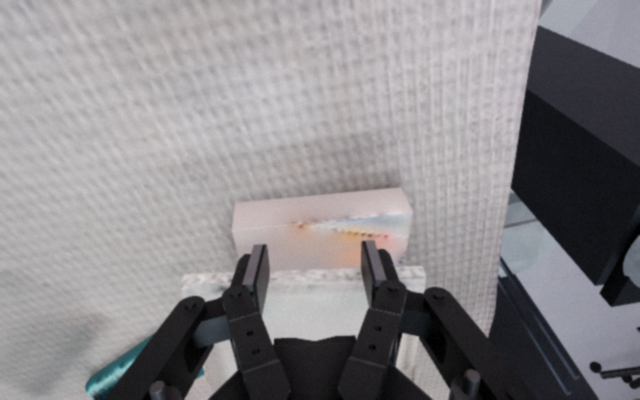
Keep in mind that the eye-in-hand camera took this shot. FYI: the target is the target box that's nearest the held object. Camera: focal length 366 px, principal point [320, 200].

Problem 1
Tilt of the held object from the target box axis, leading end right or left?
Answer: right

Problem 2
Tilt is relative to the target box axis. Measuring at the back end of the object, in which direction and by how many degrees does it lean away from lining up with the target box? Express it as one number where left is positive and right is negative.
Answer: +4°

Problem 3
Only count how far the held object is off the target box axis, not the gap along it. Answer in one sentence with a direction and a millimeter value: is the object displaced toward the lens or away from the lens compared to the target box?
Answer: It is displaced 3.6 mm away from the lens.

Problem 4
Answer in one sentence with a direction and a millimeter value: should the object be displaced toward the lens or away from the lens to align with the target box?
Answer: It should be displaced 3.6 mm toward the lens.

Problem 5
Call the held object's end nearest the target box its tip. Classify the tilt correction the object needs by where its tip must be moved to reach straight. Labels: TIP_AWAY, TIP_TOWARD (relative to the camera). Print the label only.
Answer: TIP_TOWARD

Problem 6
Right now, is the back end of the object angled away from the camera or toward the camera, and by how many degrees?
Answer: Toward the camera, 8 degrees

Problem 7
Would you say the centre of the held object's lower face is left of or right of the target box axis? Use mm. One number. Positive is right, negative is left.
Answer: -16.1

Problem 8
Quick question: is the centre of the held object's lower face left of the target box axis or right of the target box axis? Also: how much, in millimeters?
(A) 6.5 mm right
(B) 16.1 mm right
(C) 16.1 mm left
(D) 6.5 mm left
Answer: C

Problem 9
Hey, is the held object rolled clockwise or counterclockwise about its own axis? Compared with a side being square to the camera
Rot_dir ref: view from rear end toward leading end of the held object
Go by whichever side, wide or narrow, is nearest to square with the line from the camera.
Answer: counterclockwise

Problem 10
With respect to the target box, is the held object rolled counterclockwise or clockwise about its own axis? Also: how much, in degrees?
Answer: clockwise, 1 deg

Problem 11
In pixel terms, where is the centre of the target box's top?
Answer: [325, 268]

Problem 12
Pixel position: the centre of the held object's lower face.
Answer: [309, 327]

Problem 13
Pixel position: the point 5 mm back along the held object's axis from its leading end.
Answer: [308, 334]

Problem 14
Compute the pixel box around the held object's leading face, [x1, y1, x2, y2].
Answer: [182, 264, 427, 379]

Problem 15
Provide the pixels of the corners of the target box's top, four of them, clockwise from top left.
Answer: [230, 229], [413, 212], [399, 299], [252, 315]

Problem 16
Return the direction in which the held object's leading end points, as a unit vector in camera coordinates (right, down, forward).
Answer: [-0.02, -0.51, 0.86]

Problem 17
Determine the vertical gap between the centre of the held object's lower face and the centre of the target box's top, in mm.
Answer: 44.8 mm

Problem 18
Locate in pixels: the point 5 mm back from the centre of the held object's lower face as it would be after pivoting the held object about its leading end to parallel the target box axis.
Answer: [309, 334]
